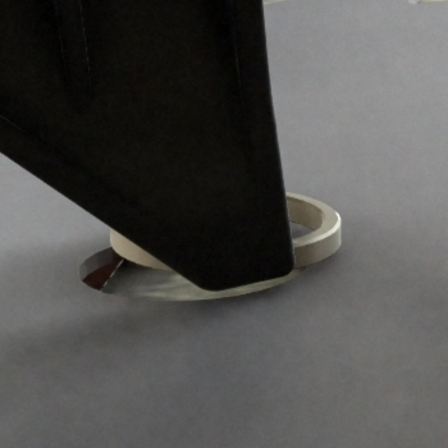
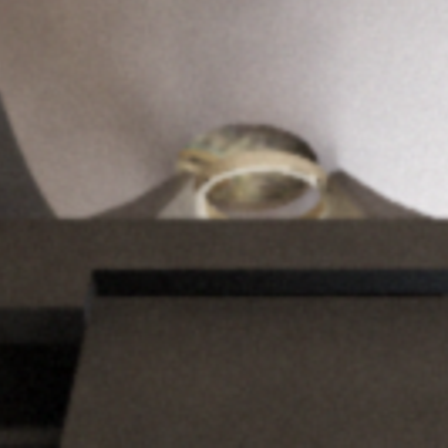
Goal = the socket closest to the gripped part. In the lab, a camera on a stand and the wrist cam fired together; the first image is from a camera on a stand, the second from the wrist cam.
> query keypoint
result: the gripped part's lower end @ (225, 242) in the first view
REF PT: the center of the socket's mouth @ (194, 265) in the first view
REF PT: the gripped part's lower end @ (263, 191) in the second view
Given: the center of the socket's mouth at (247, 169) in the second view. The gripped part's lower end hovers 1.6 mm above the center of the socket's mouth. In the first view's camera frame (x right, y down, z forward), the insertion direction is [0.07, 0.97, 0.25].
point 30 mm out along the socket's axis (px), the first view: (180, 44)
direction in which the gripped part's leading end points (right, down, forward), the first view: [0.01, 0.97, 0.25]
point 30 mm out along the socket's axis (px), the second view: (245, 324)
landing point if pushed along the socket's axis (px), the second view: (262, 184)
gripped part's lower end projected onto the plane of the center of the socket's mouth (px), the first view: (226, 254)

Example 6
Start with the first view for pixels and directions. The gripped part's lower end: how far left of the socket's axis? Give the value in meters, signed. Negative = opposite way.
-0.0043

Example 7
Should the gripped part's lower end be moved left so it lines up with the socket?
yes

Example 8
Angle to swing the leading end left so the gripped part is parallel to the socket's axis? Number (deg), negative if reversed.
-3

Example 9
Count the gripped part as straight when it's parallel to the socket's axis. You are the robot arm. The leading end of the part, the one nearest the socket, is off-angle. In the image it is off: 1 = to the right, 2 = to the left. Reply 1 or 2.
2

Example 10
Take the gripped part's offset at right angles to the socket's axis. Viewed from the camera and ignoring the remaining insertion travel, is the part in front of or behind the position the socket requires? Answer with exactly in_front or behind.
behind

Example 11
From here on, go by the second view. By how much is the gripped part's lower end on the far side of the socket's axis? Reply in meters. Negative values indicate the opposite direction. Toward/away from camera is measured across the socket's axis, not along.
0.0050

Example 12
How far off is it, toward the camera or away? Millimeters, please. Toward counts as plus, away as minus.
-5.0 mm
